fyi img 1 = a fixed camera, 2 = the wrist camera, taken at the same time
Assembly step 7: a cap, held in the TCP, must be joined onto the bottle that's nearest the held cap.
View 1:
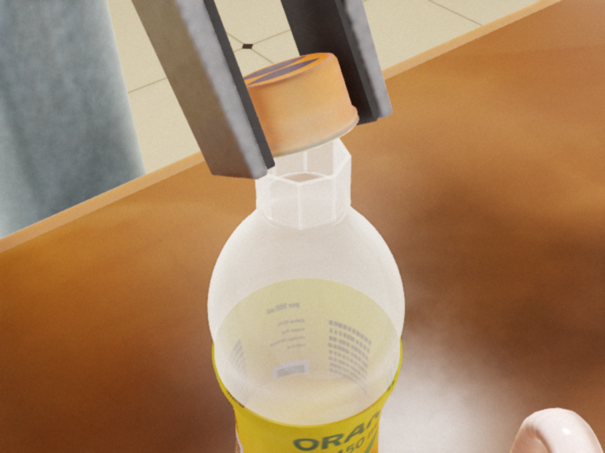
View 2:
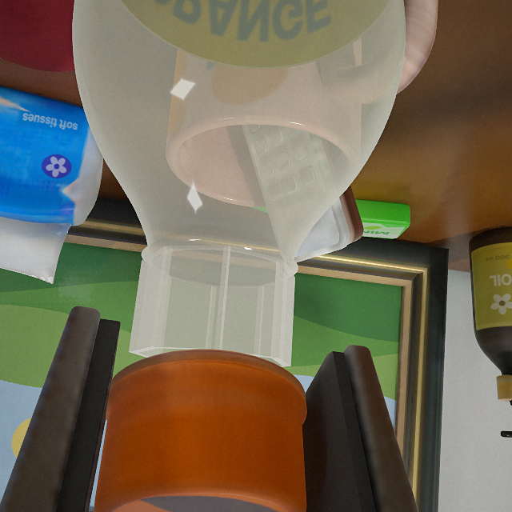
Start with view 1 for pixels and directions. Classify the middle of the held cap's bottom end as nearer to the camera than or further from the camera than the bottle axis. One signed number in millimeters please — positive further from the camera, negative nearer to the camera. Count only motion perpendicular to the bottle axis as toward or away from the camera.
-0.4

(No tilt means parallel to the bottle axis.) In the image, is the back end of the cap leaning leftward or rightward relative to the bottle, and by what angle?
Leftward, 15°

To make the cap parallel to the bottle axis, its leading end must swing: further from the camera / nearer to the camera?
further

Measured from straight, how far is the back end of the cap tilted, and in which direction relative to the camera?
20°, away from the camera
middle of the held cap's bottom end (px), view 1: (302, 136)
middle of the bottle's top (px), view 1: (301, 154)
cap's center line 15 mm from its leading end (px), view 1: (286, 86)
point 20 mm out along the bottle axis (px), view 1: (299, 95)
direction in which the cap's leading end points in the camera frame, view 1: [0.29, 0.89, 0.36]
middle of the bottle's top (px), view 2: (211, 359)
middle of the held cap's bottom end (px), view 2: (207, 399)
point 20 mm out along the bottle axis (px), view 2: (199, 483)
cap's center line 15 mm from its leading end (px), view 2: (202, 489)
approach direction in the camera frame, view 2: [0.07, -0.95, 0.31]
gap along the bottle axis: 6.7 mm
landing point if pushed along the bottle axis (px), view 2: (210, 360)
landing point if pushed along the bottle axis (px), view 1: (303, 155)

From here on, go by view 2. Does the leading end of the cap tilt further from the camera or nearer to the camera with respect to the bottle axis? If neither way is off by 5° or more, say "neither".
further
